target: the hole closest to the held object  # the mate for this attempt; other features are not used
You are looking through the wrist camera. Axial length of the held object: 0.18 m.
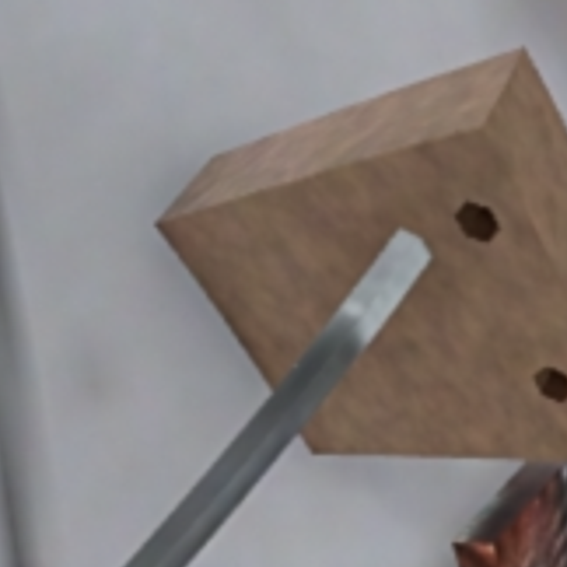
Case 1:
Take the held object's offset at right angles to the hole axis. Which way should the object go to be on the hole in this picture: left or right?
right
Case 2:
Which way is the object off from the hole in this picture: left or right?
left
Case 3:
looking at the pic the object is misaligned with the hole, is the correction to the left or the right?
to the right
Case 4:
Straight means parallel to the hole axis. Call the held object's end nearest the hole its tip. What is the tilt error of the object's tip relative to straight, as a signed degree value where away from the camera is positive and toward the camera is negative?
-6.6°
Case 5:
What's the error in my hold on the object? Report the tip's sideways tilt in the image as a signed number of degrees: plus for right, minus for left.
3.1°
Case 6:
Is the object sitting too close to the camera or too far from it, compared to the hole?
Too close
